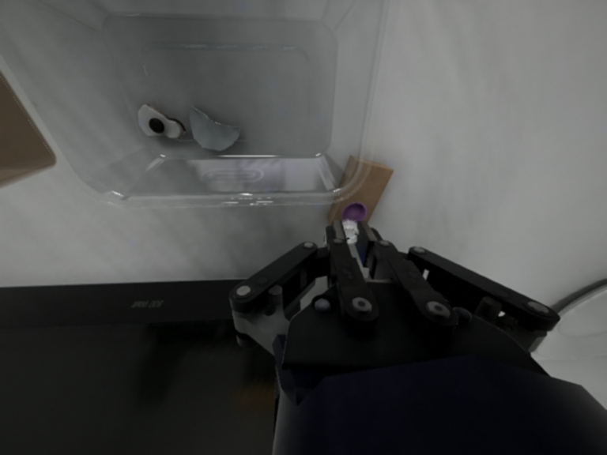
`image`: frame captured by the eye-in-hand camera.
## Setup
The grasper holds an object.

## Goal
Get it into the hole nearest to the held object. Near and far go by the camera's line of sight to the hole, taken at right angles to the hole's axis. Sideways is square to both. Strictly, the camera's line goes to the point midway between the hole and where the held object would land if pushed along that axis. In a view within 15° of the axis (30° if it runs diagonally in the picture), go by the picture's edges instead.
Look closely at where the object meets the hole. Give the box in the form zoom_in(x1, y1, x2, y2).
zoom_in(270, 150, 370, 250)
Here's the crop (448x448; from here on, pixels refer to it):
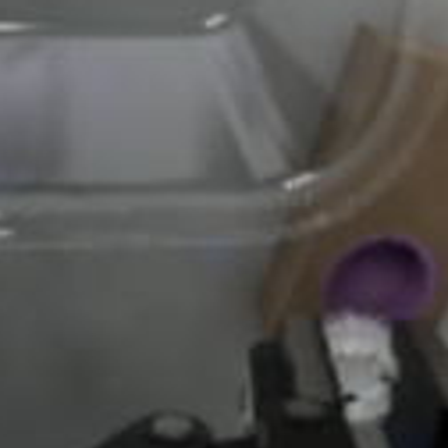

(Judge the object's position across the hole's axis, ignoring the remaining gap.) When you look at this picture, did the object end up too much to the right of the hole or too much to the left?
left

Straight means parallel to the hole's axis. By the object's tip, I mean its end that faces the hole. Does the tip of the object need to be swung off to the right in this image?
No.
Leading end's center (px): (352, 350)
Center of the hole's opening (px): (376, 287)
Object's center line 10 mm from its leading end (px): (354, 382)
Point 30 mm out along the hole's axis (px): (425, 368)
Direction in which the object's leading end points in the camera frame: [0.14, -0.58, 0.80]
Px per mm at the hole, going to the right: 5.1
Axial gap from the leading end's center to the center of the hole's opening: 15.6 mm
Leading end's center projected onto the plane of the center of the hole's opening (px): (332, 309)
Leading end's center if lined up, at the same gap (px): (400, 326)
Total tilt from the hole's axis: 13°
